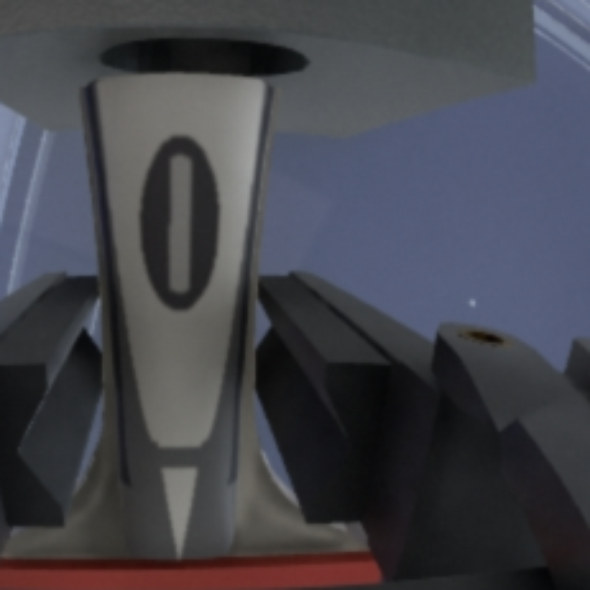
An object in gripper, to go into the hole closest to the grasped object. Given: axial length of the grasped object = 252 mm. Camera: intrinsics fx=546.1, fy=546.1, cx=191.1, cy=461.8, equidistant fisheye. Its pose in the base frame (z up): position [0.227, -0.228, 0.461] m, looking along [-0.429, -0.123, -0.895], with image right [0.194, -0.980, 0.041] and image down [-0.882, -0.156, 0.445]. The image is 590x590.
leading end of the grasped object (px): [179, 84]
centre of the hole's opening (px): [204, 58]
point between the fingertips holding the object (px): [178, 325]
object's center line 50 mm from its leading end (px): [178, 345]
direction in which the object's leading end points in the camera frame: [0.01, -0.87, -0.50]
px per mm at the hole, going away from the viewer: 1.5
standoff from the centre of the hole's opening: 4 mm
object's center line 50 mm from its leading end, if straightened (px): [176, 349]
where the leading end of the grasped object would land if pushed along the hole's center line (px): [179, 61]
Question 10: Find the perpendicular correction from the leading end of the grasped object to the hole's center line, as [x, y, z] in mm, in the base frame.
[0.8, -4.1, 2.5]
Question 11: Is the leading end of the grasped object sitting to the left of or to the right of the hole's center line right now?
left
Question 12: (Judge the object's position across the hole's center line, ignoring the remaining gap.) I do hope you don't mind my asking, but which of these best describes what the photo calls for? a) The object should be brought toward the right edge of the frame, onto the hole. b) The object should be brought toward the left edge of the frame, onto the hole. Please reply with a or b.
a
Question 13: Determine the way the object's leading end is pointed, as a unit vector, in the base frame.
[0.98, 0.19, 0.06]
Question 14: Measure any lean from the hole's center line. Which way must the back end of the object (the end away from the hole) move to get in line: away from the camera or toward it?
Toward it
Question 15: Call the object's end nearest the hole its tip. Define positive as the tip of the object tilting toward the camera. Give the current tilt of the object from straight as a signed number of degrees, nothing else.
3
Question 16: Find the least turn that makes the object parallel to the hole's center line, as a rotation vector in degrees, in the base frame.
[-1, 3, 0]
